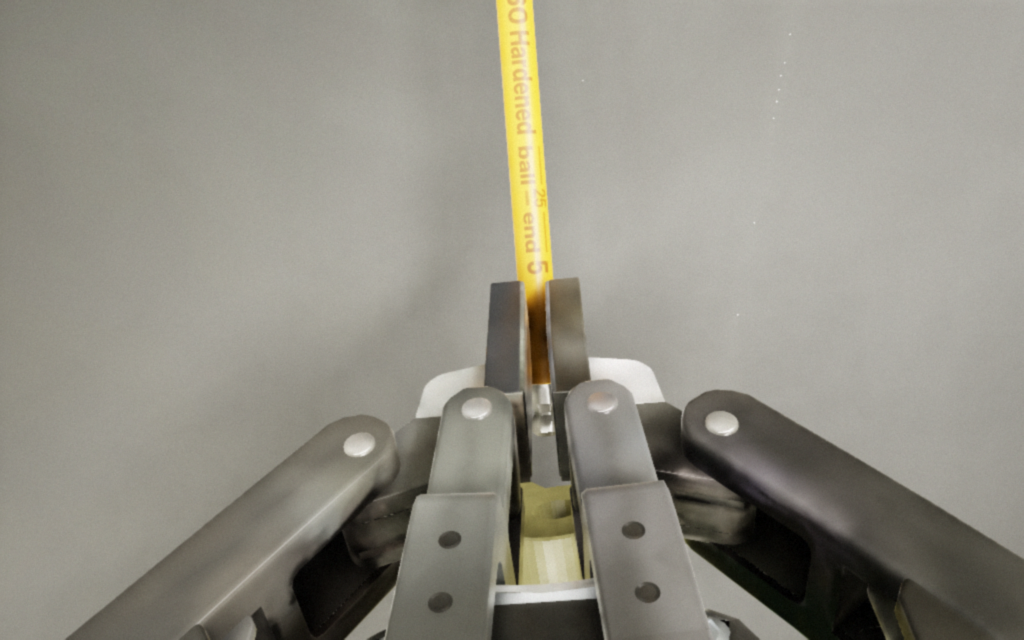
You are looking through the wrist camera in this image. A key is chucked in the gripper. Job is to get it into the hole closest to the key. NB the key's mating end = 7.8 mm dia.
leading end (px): (547, 434)
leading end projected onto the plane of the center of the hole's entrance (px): (558, 505)
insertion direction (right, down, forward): [0.16, 0.98, 0.12]
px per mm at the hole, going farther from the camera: 1.7
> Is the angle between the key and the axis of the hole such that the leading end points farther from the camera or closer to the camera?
closer
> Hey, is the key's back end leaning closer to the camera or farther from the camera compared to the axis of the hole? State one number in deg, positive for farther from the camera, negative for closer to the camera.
+5
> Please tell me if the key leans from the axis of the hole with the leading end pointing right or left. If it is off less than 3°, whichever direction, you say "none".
left
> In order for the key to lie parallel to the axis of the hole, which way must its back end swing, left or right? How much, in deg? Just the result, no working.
left, 5°
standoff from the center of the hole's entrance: 16 mm
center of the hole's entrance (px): (556, 509)
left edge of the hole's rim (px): (531, 513)
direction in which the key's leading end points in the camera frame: [0.08, 1.00, 0.03]
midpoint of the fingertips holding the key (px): (537, 317)
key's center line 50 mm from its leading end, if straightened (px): (509, 202)
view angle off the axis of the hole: 69°
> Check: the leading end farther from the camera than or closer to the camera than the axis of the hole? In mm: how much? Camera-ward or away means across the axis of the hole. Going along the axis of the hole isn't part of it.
farther, 2 mm
